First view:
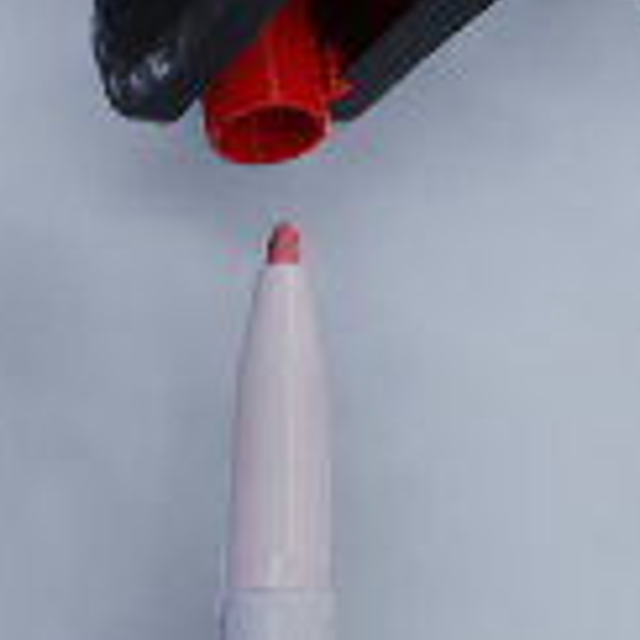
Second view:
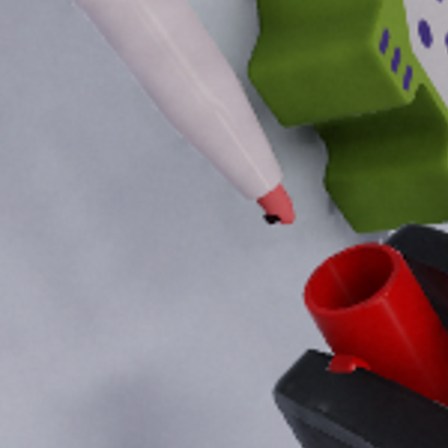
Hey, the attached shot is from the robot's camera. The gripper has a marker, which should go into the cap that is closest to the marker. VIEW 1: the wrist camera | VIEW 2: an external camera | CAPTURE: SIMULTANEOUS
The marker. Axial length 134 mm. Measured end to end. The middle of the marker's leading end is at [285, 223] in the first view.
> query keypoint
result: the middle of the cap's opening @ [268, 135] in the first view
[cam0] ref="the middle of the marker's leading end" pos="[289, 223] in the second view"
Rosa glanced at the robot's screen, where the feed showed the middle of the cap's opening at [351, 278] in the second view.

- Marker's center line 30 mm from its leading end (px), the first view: [277, 561]
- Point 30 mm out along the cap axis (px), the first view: [322, 442]
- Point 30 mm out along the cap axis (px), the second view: [206, 35]
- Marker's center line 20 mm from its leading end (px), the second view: [170, 57]
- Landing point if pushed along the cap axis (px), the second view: [325, 282]
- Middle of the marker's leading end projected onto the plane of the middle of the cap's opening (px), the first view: [271, 151]
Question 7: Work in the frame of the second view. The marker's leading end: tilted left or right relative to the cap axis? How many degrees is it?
Right, 5 degrees
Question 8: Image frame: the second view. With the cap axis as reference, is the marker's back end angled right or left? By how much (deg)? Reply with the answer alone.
Left, 5 degrees
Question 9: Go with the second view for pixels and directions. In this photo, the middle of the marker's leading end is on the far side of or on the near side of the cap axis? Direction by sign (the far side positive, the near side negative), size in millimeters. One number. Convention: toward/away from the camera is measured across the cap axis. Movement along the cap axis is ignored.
1
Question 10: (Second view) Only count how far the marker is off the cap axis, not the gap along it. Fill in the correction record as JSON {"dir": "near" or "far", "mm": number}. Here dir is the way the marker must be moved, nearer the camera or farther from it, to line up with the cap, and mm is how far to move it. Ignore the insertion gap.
{"dir": "near", "mm": 1}
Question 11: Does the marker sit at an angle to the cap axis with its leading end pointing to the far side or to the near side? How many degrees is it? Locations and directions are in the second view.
Near side, 16 degrees
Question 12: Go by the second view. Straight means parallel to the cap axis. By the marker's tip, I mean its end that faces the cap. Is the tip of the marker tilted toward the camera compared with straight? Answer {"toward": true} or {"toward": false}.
{"toward": true}
